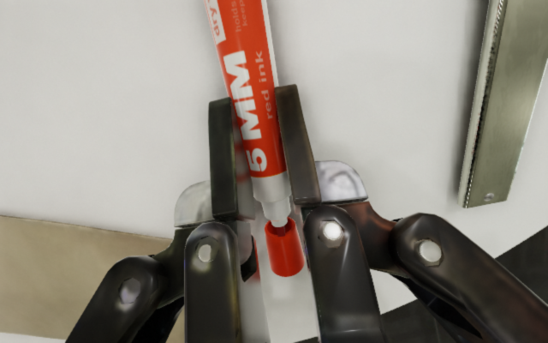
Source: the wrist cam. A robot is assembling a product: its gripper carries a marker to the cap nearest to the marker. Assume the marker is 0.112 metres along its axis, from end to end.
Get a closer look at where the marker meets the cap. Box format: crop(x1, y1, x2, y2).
crop(230, 170, 330, 270)
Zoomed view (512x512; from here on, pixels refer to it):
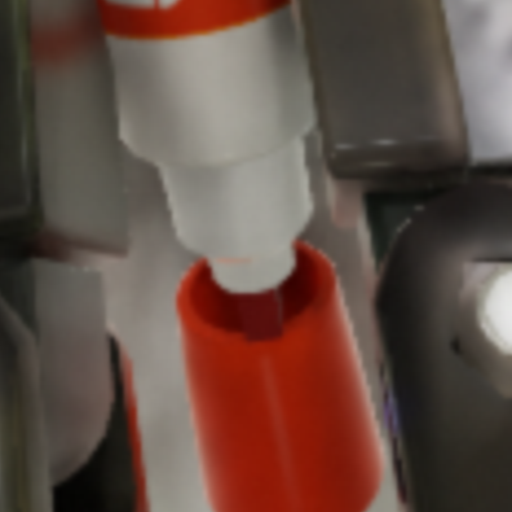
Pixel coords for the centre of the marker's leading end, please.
(264, 329)
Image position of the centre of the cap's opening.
(254, 285)
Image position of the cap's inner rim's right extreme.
(319, 271)
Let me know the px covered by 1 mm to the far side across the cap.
7.2
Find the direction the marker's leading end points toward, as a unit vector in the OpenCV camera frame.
[0.18, 0.92, 0.36]
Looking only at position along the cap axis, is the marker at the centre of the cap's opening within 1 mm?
Yes
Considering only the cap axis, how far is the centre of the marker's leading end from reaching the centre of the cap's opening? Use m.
0.000 m
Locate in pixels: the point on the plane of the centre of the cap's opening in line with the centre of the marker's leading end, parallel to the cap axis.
(265, 332)
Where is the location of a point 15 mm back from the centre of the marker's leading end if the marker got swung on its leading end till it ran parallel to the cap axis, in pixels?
(234, 184)
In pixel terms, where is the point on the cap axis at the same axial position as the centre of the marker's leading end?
(253, 281)
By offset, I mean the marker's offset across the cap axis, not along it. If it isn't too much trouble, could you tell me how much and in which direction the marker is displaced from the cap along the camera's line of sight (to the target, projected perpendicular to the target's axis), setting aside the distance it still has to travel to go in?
6 mm toward the camera
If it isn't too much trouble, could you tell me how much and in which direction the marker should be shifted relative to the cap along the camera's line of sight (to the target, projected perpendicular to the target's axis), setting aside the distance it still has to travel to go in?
6 mm away from the camera
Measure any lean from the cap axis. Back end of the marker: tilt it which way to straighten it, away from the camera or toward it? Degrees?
Toward the camera, 3°
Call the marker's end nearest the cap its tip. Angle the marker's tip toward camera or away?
away
